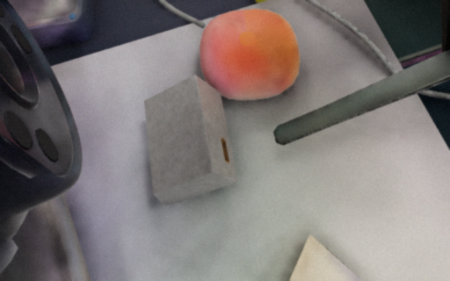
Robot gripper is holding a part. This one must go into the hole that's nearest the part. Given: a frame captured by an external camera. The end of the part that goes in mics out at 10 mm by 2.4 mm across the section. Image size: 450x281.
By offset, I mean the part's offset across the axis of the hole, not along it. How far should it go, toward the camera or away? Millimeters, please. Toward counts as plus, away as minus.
-4 mm
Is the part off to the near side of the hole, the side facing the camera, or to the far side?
near
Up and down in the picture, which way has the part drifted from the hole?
Down
